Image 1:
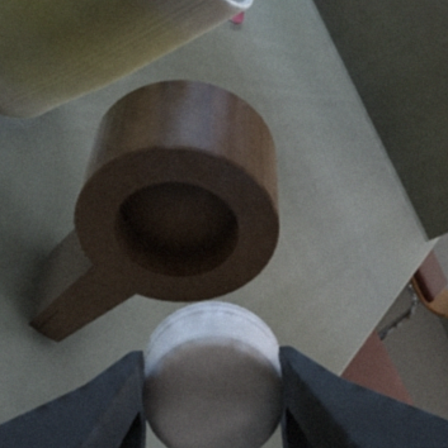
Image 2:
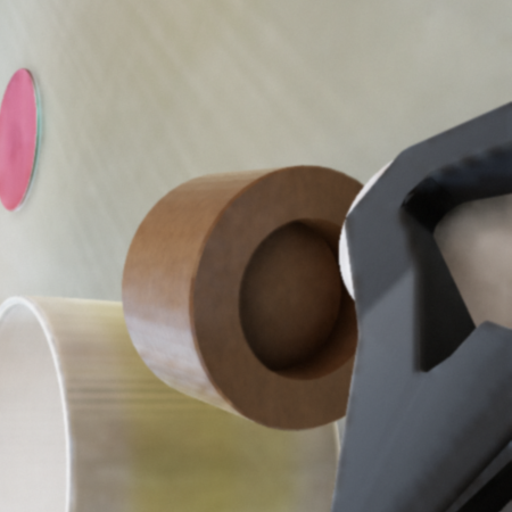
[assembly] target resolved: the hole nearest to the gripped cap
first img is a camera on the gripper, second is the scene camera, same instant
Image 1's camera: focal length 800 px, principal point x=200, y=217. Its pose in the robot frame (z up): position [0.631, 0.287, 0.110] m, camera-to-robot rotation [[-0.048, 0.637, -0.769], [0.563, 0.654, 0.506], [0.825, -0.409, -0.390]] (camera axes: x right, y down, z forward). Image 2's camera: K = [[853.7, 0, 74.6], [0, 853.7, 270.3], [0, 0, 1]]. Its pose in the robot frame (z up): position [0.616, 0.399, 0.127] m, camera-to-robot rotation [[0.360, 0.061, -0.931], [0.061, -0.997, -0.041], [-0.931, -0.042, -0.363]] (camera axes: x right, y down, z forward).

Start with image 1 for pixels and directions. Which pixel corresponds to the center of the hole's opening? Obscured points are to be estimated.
x=176, y=231

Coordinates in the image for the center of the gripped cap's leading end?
x=212, y=366

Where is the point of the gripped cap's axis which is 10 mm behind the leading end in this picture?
x=213, y=386

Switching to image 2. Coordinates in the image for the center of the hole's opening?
x=308, y=299

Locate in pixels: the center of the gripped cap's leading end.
x=439, y=239

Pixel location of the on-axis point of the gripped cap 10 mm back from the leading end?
x=469, y=263

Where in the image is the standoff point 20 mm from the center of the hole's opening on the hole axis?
x=378, y=310

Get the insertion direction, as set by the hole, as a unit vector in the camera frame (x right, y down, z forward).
[-0.36, -0.06, 0.93]

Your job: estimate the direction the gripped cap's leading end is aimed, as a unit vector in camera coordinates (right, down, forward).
[-0.04, -0.37, 0.93]

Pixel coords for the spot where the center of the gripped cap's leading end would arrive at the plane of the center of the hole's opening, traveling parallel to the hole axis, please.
x=294, y=234

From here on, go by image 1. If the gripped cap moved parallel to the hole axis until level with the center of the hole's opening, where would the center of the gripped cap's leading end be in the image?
x=217, y=255

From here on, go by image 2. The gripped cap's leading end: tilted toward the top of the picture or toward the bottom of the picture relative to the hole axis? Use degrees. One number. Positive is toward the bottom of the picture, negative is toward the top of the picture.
-20

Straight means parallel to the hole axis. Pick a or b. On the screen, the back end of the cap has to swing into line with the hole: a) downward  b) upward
b

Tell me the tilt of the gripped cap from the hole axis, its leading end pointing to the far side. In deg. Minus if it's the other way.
17

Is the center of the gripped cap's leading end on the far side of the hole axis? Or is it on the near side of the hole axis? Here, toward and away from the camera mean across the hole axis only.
near side
